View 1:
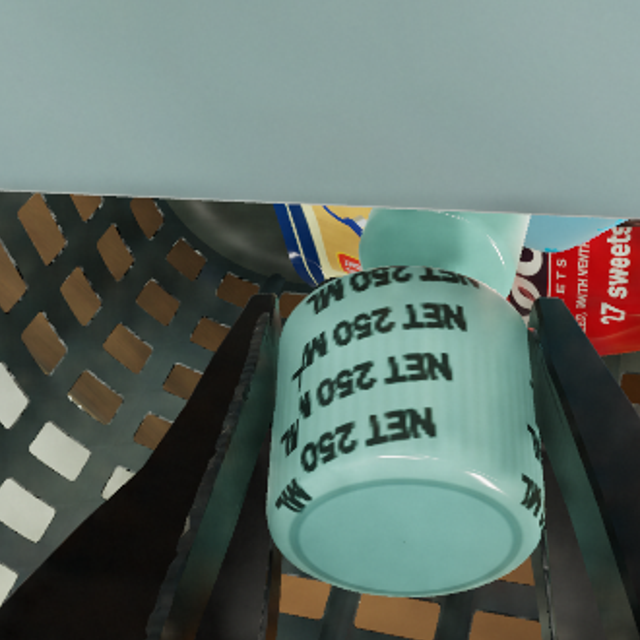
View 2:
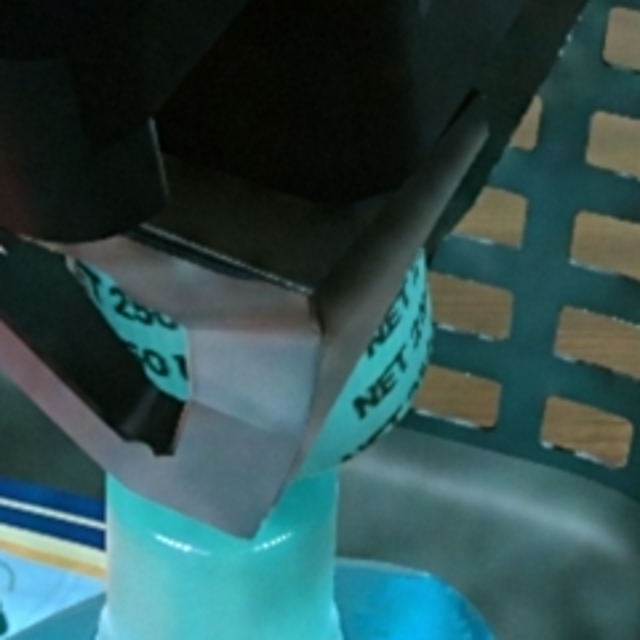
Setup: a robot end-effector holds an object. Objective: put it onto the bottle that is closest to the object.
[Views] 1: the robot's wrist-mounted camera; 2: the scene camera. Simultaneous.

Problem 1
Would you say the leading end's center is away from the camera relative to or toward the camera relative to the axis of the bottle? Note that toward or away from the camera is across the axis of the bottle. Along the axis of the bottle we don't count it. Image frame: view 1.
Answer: toward

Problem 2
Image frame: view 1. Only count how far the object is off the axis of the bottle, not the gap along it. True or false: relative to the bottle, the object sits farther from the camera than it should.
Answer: False

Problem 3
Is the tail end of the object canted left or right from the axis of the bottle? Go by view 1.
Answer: right

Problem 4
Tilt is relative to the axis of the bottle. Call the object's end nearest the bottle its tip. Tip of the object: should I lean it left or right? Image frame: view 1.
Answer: Right.

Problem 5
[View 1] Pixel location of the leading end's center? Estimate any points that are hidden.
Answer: (404, 344)

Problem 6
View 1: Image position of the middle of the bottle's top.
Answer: (433, 271)

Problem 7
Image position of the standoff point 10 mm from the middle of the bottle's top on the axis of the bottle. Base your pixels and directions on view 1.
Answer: (417, 319)

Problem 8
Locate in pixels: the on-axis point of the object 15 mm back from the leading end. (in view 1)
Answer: (405, 440)

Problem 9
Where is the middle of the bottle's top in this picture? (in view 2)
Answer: (223, 466)

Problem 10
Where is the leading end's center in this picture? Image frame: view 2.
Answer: (265, 350)

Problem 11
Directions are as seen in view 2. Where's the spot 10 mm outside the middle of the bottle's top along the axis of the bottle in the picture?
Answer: (224, 396)

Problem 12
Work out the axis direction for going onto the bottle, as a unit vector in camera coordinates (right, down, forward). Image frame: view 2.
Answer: [-0.09, 0.80, 0.59]

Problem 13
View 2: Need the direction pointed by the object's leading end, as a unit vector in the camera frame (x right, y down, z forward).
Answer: [0.03, 0.66, 0.75]

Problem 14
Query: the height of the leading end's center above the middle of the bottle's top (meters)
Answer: 0.019

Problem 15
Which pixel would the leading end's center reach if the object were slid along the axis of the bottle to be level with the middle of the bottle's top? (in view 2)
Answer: (260, 485)

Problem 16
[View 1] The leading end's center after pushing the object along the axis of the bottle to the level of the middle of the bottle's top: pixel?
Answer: (435, 248)

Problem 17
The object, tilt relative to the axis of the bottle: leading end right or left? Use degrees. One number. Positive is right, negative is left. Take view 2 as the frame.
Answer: +7

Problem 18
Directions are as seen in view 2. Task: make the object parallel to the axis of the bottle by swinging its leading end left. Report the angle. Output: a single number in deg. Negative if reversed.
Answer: +7
